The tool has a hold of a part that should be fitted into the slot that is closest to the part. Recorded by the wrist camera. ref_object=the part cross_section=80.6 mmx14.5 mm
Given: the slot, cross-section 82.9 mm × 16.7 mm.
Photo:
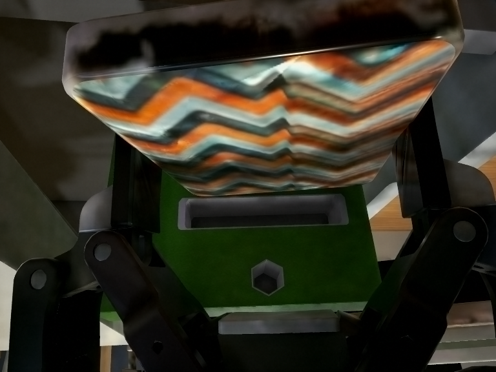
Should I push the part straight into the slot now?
No. Tilt the part's tail end 7 degrees right and 14 degrees away from the camera, pivoting on its leading end. Move the part 5 mm left and 5 mm toward the camera. Then push it straight in.
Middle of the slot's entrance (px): (263, 211)
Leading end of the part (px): (279, 176)
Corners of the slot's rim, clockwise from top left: (185, 199), (337, 194), (342, 223), (184, 228)
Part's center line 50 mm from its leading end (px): (270, 135)
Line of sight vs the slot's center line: 23 degrees
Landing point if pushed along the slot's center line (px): (273, 203)
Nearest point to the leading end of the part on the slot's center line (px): (267, 185)
